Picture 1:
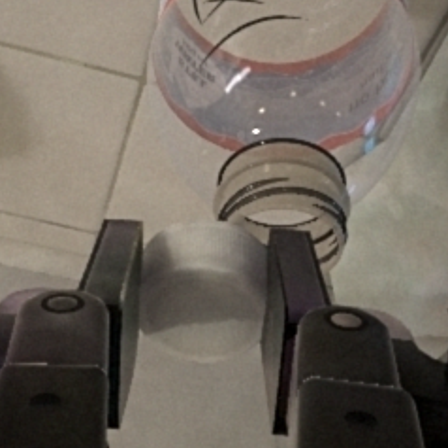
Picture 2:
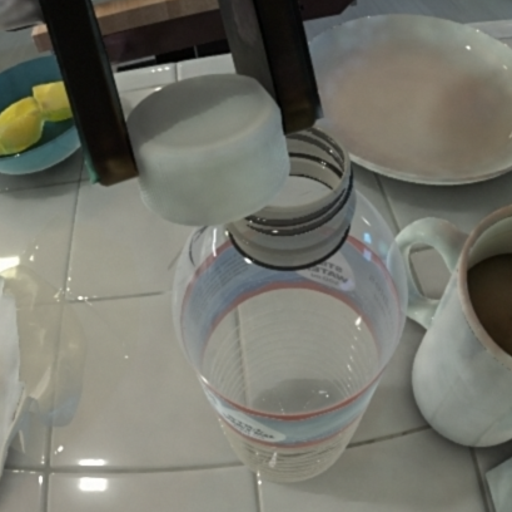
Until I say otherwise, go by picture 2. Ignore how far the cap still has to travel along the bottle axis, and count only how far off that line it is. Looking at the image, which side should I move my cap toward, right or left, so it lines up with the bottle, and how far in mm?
Right, 13.0 mm
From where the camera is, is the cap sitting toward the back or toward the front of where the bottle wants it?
front
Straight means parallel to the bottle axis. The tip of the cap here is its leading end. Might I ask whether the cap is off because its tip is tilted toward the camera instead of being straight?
Yes
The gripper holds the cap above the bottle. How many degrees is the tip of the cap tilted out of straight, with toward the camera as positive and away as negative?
+7°
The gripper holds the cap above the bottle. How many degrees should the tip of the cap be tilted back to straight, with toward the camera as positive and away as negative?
-7°
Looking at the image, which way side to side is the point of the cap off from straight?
Right
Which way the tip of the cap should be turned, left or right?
It should be turned to the left.
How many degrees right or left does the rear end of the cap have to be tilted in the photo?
2° right.
